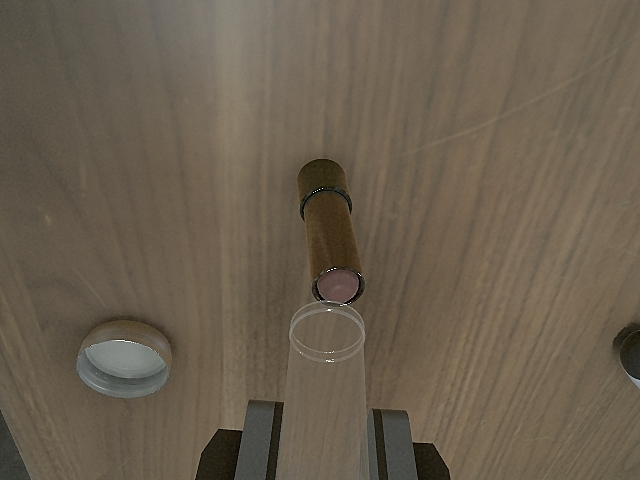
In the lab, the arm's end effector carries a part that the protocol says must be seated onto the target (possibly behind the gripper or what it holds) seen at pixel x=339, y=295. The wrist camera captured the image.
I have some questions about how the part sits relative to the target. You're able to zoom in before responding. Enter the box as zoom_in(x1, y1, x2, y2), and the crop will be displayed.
zoom_in(240, 190, 480, 430)
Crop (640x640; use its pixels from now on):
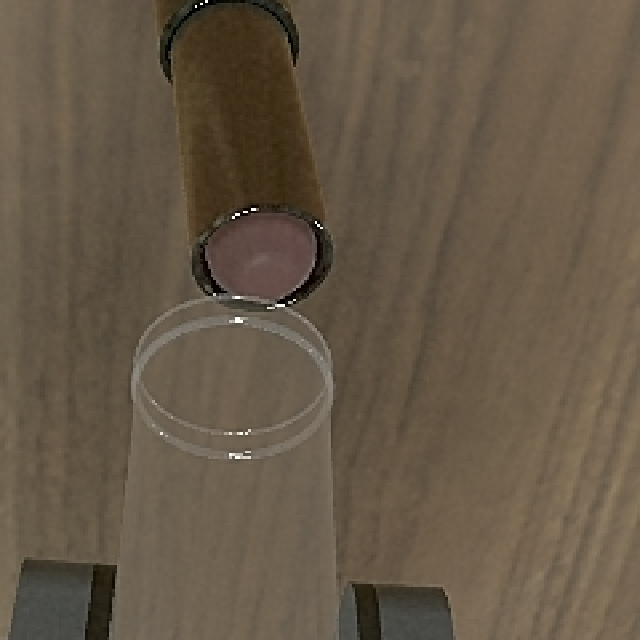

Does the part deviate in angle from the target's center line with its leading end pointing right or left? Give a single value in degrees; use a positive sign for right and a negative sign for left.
+6

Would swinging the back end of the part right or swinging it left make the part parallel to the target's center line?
Right

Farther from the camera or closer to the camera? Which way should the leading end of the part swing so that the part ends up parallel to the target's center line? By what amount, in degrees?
1° closer

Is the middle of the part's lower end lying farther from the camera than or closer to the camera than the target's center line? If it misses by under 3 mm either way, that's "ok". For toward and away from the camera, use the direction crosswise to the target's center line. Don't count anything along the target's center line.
Closer

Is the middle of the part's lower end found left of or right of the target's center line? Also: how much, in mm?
4.3 mm left

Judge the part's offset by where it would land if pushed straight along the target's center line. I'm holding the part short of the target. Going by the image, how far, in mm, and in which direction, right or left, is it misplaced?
4.3 mm, left

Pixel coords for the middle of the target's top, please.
(266, 281)

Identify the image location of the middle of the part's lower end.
(232, 366)

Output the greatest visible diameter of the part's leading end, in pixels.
197

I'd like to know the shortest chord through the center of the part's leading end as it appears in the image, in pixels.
139

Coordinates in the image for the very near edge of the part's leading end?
(221, 293)

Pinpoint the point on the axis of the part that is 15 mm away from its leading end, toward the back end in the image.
(229, 498)

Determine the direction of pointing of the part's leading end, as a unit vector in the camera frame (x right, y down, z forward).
[0.03, -0.59, 0.80]

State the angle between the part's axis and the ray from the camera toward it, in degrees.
46

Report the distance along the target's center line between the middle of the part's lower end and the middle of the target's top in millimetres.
15.4 mm

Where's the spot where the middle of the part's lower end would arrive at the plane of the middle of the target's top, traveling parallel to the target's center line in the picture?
(219, 253)
